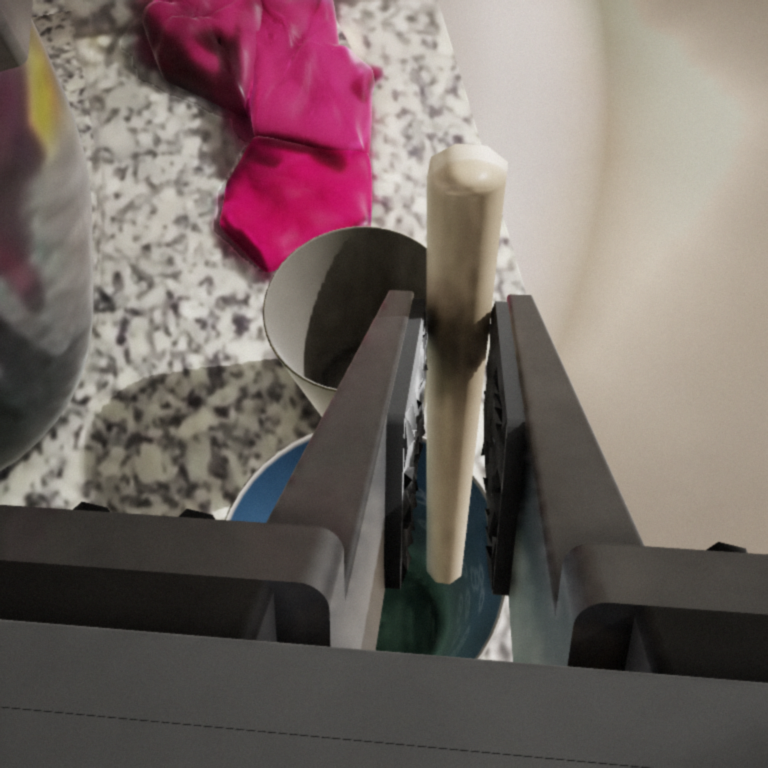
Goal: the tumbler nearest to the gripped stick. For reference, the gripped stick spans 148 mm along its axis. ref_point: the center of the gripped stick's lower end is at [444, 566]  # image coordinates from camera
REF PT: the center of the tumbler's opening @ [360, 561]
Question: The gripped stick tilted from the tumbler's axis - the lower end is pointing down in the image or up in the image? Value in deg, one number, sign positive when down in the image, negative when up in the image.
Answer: 8
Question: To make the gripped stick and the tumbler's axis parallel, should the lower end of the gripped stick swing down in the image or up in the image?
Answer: up
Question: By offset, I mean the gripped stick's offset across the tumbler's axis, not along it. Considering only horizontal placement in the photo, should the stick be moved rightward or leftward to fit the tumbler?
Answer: It should be moved leftward.
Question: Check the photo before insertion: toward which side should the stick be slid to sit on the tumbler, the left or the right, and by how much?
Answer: The left, 25.4 mm
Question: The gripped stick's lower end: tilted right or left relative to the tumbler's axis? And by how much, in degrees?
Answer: 0°
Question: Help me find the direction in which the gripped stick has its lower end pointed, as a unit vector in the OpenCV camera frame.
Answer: [0.05, 0.55, 0.83]
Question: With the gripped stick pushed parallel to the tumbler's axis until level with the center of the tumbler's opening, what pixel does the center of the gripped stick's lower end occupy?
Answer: [444, 570]
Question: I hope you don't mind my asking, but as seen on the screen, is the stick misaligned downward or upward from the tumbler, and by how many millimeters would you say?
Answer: Downward, 3.0 mm
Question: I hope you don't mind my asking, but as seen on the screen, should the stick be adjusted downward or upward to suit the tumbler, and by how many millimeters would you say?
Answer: Upward, 3.0 mm
